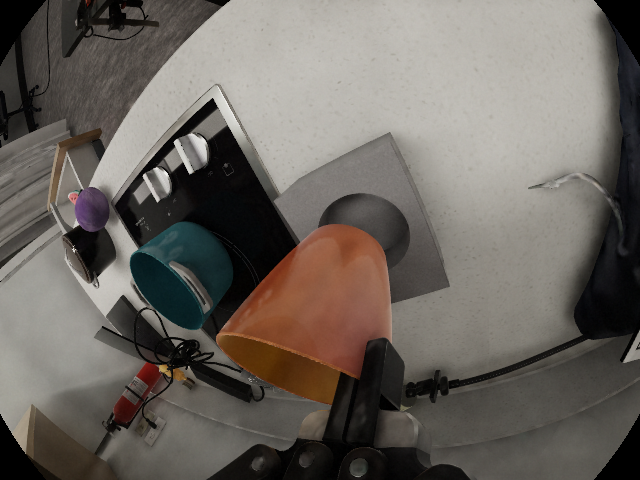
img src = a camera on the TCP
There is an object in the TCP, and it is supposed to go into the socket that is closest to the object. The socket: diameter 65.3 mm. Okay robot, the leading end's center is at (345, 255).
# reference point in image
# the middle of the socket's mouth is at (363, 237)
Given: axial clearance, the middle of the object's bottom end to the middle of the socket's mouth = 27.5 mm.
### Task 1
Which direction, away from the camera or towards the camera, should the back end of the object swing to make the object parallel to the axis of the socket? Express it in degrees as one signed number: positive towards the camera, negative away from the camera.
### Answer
+12
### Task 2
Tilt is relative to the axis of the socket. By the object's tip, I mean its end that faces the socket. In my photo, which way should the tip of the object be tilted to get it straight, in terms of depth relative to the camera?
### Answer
Away from the camera
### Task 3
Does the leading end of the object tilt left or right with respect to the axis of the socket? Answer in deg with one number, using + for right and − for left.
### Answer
+3
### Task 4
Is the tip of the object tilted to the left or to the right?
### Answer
The tip is tilted to the right.
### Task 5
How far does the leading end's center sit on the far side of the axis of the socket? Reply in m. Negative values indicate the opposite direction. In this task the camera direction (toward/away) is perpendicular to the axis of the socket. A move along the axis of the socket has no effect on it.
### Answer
-0.0006
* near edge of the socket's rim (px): (374, 194)
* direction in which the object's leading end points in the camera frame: [0.32, -0.65, 0.68]
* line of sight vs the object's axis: 48°
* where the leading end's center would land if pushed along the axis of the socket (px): (352, 233)
